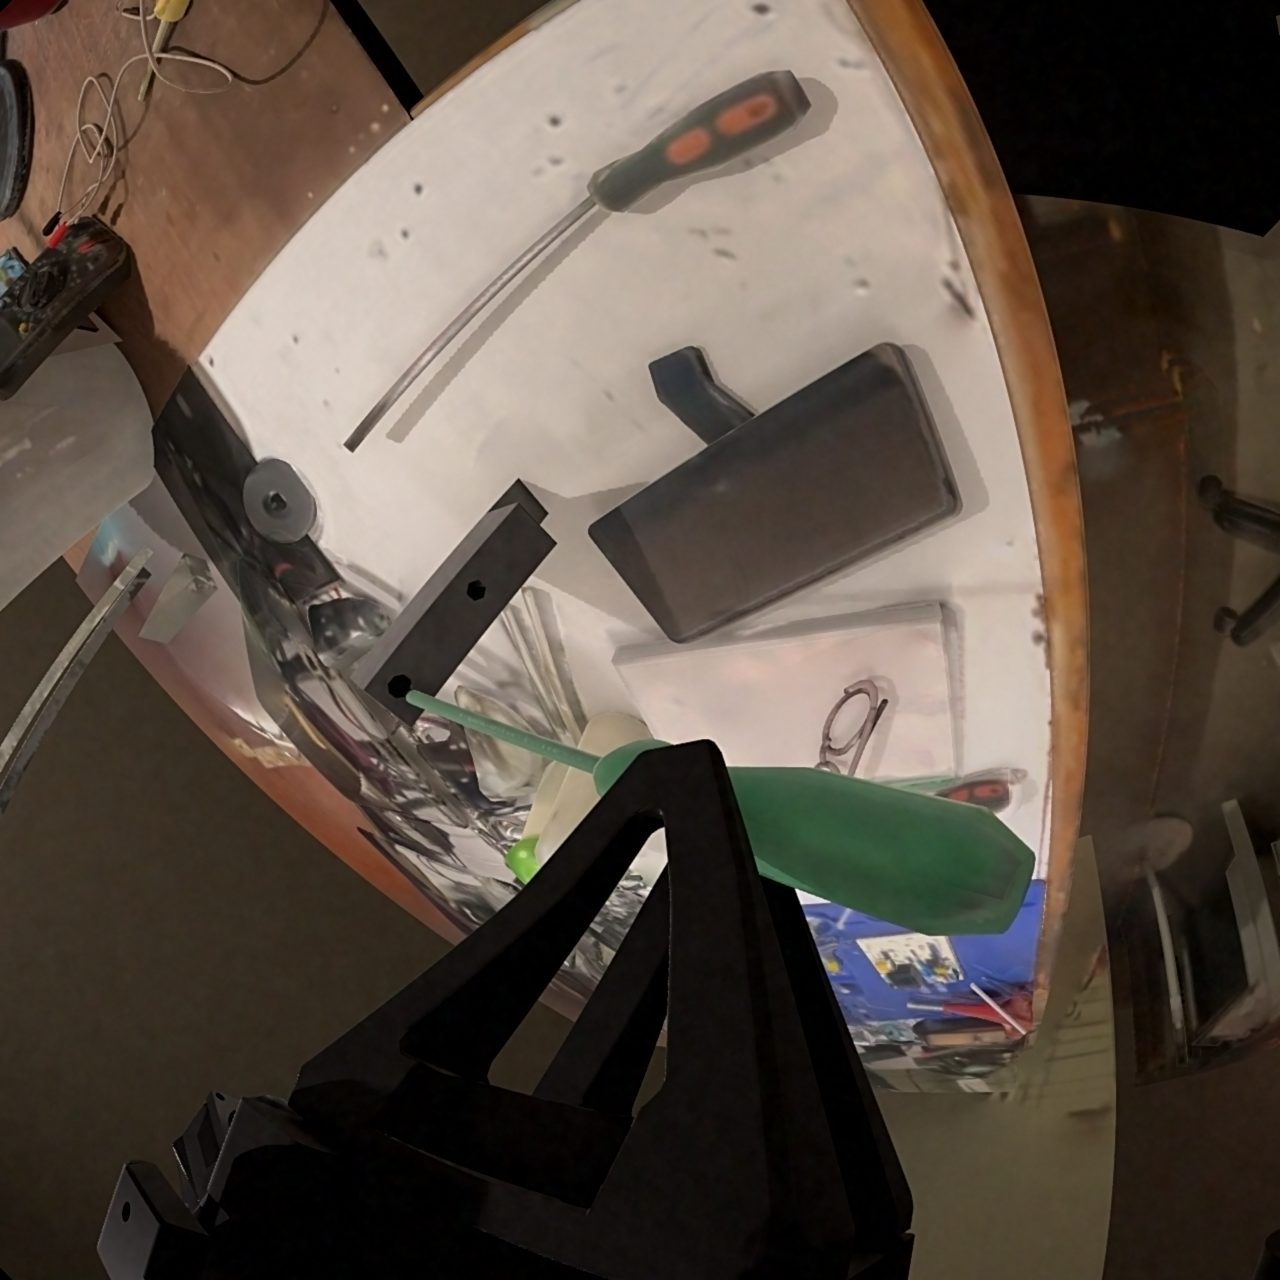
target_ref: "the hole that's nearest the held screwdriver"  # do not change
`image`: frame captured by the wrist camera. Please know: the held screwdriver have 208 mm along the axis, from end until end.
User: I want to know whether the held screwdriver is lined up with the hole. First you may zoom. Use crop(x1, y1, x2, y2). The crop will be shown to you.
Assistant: crop(350, 630, 450, 730)
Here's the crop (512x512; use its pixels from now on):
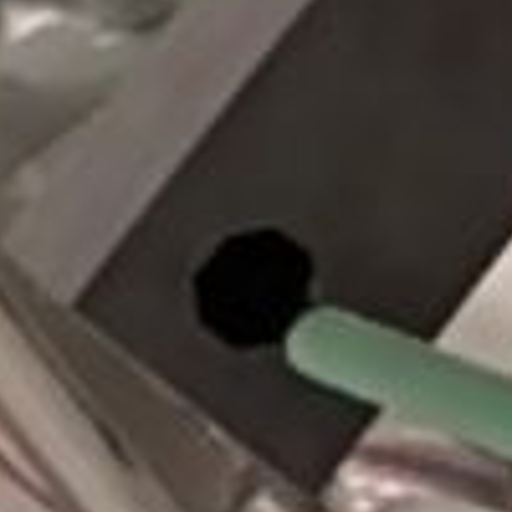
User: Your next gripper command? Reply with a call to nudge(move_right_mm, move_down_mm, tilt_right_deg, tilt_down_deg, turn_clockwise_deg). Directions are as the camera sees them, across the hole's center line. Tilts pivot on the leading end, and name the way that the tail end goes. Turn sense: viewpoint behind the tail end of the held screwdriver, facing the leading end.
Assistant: nudge(-1.5, -2.0, -6, 0, 0)
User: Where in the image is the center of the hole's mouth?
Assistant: (255,287)
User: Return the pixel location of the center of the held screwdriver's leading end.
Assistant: (317,339)
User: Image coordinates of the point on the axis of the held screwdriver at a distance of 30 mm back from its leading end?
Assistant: (470,403)
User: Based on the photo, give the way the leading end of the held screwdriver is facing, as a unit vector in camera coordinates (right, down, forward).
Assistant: [-0.65, -0.06, 0.75]
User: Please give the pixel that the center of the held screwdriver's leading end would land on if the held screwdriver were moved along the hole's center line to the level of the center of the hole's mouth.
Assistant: (275,311)
